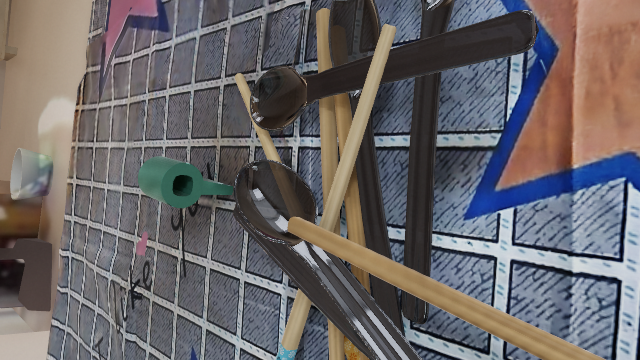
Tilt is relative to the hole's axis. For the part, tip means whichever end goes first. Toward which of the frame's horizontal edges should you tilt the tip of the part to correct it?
Toward the bottom edge
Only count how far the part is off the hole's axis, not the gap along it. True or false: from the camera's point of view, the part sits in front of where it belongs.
False
